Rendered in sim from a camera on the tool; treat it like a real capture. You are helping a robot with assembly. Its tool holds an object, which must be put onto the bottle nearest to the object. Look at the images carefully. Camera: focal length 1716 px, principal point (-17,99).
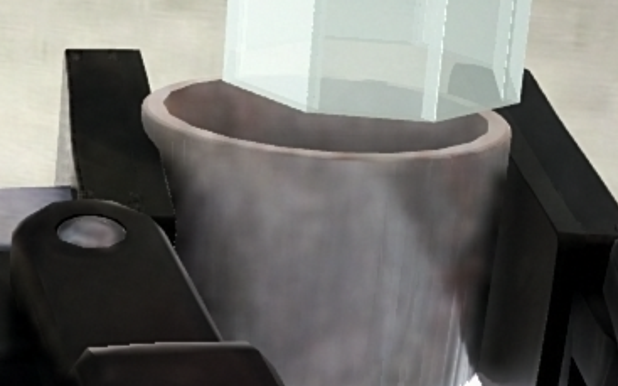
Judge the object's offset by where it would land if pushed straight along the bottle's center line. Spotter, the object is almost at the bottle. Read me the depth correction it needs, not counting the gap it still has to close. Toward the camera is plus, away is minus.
-2.4 mm
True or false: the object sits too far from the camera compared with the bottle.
False
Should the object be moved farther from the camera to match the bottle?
Yes
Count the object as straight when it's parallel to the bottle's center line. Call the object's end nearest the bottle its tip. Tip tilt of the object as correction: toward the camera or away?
As correction, the tip should be tilted 4° toward the camera.
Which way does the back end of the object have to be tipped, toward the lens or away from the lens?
Away from the lens
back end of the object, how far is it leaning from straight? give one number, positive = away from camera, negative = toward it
-4°
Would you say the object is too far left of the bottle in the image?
Yes
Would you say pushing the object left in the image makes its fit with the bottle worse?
Yes
